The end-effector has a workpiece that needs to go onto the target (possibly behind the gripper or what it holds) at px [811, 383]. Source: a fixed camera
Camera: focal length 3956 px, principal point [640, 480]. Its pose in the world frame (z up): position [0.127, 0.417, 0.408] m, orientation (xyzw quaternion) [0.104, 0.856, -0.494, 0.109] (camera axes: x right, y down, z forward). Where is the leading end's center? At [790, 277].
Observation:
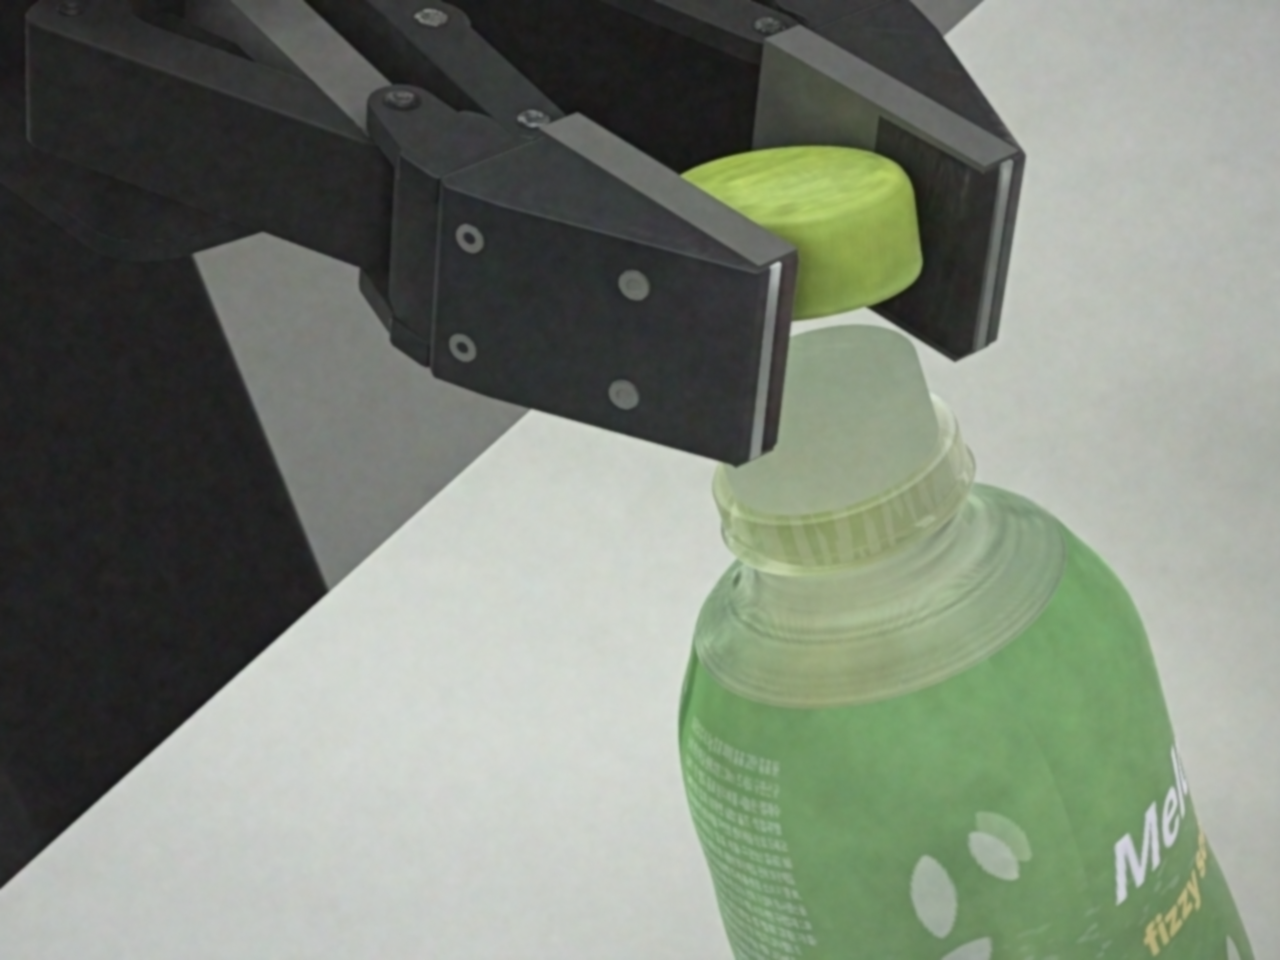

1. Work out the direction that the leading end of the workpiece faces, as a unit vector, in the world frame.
[0.18, 0.14, -0.97]
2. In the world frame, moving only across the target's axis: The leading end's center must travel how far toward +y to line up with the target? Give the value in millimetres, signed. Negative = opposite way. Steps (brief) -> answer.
Move to the right ≈ -1.4 mm, along [-1.00, -0.04, 0.00]
Move away from the viewer ≈ -0.9 mm, along [0.04, -1.00, 0.00]
y: -1.4 × -0.04 + -0.9 × -1.0 = 1.0 mm
=> 1.0
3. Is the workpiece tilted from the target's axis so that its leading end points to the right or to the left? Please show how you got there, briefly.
Leading end at [790, 277]
10 mm back along its center line: [781, 196]
If it were straight, that would be at [766, 204]
The difference has a component of 16.5 px to the right
At about 8.7 px/mm, that's 16.5 / 8.7 = 1.9 mm
Its tail end leans asin(1.9 / 10) = 11° that way, so its leading end points to the left
=> Left
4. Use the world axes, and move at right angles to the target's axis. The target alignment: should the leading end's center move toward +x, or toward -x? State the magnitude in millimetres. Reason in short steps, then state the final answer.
Move to the right ≈ -1.4 mm, along [-1.00, -0.04, 0.00]
Move away from the viewer ≈ -0.9 mm, along [0.04, -1.00, 0.00]
x: -1.4 × -1.0 + -0.9 × 0.04 = 1.4 mm
=> +x, 1.4 mm
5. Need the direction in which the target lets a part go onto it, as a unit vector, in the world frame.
[0.00, 0.00, -1.00]
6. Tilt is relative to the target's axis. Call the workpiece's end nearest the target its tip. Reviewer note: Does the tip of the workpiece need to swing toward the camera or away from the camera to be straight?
The tip needs to swing 8° away from the camera.
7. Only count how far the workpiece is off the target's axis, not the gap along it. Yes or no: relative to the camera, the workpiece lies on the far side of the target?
Yes
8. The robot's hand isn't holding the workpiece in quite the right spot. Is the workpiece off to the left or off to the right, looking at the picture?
It's off to the right.
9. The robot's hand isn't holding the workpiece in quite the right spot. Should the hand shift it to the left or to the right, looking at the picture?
It should shift it to the left.
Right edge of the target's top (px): [917, 349]
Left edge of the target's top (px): [705, 417]
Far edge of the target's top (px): [795, 333]
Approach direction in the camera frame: [0.29, 0.82, 0.49]
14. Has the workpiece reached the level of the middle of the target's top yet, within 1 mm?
No
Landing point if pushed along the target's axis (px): [821, 376]
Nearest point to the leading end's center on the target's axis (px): [779, 284]
